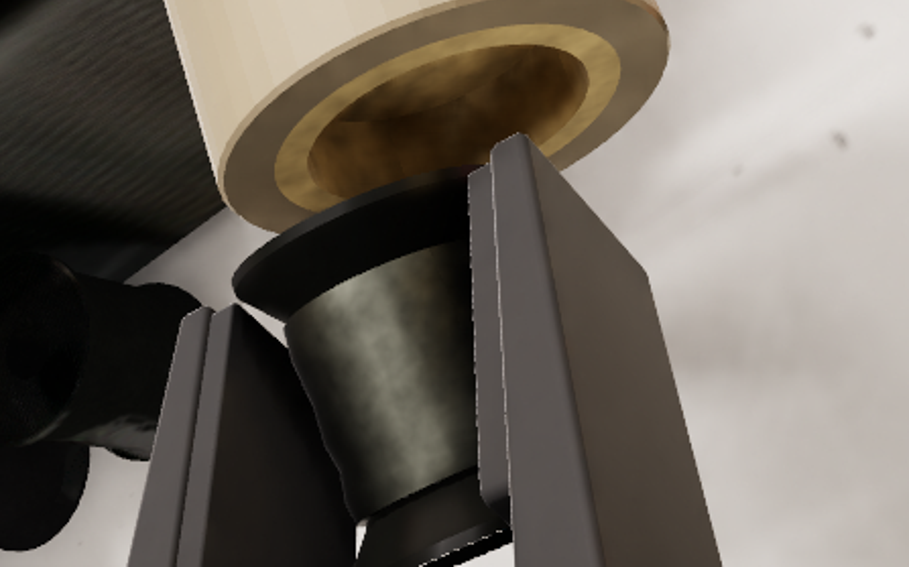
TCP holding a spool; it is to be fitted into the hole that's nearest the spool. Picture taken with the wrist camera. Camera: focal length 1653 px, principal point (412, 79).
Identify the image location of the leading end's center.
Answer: (370, 232)
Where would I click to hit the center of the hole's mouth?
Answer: (449, 127)
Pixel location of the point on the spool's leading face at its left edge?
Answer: (233, 288)
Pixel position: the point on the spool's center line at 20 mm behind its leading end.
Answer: (442, 409)
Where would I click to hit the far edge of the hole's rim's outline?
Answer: (465, 183)
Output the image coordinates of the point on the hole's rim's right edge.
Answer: (589, 78)
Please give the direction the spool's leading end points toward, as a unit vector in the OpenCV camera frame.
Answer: [-0.37, -0.87, 0.31]
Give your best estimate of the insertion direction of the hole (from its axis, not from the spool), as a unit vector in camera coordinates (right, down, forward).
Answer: [-0.30, -0.84, 0.45]
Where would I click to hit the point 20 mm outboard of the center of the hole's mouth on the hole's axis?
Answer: (511, 295)
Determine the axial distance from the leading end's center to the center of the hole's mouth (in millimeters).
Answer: 7.8
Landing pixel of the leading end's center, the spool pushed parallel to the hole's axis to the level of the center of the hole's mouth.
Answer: (349, 168)
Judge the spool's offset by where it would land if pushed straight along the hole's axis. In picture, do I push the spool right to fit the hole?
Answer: Yes
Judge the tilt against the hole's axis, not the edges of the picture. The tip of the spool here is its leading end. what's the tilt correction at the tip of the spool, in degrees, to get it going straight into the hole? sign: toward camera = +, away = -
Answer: -9°
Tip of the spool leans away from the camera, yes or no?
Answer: No
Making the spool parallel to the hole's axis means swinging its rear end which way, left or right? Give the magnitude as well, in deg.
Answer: 3° left
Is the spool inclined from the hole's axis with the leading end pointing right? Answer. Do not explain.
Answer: no
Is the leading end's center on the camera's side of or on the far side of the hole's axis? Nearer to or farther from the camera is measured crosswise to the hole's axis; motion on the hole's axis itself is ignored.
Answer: far side
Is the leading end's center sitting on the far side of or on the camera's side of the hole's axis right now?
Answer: far side
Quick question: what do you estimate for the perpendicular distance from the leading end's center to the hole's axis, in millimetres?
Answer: 11.7
